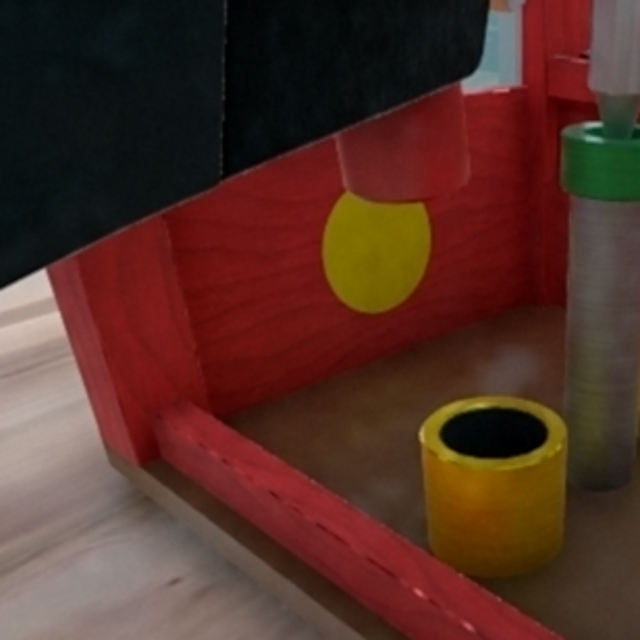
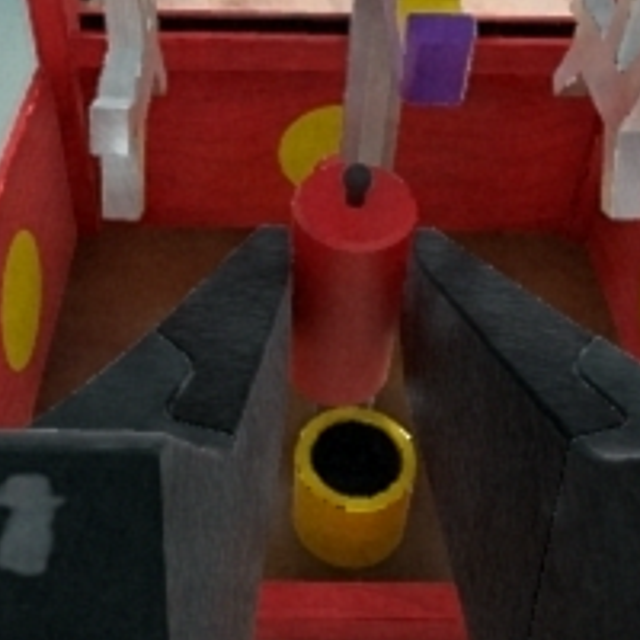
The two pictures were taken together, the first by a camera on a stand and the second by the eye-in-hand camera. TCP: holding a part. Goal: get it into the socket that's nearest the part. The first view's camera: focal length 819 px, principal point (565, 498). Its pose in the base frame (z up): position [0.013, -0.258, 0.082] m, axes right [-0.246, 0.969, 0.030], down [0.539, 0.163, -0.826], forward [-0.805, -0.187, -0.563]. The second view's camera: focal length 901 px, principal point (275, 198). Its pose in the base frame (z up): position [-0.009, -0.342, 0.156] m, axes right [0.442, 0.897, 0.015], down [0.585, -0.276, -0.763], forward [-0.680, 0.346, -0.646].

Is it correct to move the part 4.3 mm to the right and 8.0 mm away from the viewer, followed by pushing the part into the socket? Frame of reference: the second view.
No. Tilt the part's tail end 5° away from the viewer, pivoting on its lower end. Then make that move, and slide it straight in.
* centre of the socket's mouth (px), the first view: (494, 429)
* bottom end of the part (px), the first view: (408, 186)
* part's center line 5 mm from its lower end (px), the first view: (402, 139)
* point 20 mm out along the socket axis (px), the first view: (491, 287)
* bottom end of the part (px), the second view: (336, 365)
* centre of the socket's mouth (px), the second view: (355, 456)
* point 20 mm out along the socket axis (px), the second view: (365, 379)
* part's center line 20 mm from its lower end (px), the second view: (347, 270)
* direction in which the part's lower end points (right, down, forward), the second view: [-0.02, 0.71, 0.71]
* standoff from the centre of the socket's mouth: 32.3 mm
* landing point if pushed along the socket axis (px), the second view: (324, 495)
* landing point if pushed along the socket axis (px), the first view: (427, 434)
